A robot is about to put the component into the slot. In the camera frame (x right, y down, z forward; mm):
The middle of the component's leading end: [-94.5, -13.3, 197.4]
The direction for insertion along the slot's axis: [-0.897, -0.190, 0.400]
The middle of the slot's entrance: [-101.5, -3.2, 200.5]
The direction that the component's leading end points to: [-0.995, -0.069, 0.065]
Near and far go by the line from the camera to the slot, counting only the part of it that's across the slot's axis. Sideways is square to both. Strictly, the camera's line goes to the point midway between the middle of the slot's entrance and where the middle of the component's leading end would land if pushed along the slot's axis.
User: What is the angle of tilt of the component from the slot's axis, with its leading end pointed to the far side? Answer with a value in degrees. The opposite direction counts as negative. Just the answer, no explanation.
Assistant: -19
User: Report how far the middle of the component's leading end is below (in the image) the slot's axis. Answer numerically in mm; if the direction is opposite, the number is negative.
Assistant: -11.2
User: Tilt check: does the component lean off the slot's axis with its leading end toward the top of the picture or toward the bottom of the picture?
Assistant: Down
